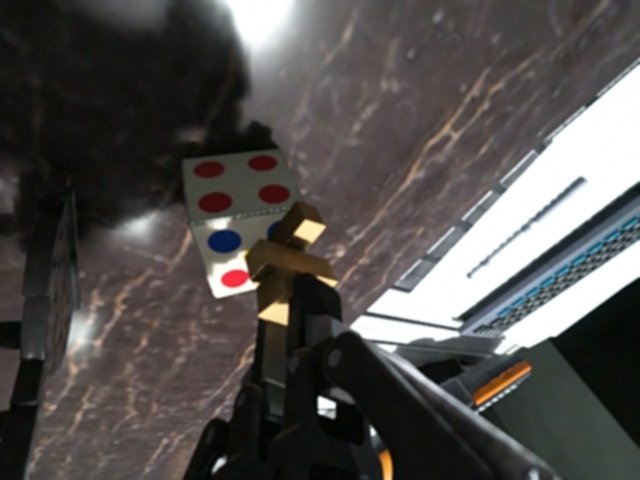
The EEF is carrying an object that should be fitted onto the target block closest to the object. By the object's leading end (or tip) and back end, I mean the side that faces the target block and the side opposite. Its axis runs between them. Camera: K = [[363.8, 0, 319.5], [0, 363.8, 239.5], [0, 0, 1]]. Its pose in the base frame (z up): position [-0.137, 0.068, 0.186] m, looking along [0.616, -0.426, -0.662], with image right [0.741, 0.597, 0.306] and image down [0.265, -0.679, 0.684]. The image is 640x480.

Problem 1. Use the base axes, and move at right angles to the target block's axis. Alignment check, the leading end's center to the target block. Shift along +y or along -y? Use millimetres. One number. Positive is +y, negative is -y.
2

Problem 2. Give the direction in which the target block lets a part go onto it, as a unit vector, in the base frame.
[0.00, 0.00, -1.00]

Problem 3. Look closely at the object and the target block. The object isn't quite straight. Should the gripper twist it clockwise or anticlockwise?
anticlockwise

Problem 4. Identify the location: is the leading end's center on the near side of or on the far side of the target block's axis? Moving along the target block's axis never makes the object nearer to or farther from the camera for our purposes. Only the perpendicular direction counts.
far side

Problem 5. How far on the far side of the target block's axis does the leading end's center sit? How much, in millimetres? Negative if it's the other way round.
2

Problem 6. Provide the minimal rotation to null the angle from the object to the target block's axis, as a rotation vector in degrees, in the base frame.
[-5, 5, 0]
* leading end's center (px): (297, 290)
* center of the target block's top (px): (296, 281)
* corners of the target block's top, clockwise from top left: (265, 261), (338, 281), (322, 298), (248, 282)
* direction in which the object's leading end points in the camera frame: [-0.18, -0.71, 0.68]
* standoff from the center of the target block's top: 3 mm
